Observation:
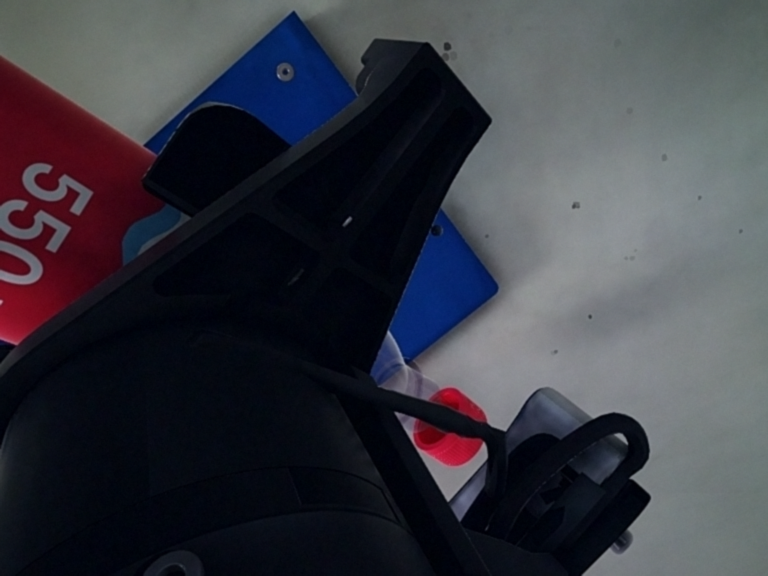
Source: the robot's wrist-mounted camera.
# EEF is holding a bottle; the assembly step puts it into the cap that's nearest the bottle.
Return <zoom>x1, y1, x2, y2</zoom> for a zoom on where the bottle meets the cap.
<zoom>370, 350, 490, 470</zoom>
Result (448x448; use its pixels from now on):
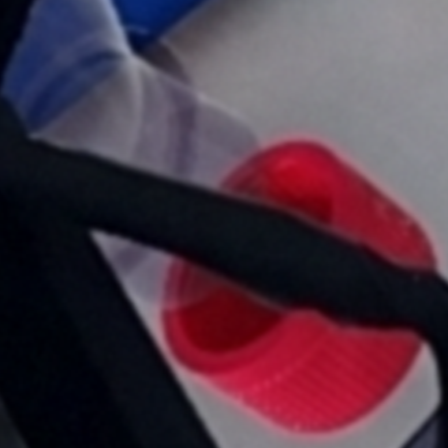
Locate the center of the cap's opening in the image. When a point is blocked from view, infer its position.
(252, 253)
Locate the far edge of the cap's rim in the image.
(205, 219)
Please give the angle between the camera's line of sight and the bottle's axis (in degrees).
45
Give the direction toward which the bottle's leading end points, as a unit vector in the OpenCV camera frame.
[0.69, 0.46, 0.56]
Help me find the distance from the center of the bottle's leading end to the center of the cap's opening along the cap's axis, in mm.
10.7
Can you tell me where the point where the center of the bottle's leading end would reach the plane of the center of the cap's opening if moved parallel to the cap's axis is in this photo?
(246, 249)
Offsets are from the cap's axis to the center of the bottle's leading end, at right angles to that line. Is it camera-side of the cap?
No.
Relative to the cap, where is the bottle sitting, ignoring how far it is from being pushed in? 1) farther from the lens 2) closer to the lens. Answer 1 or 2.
1
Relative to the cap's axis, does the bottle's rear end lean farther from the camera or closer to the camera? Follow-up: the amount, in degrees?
14° closer
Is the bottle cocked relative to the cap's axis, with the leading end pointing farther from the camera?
Yes
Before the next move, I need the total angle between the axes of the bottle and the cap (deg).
16
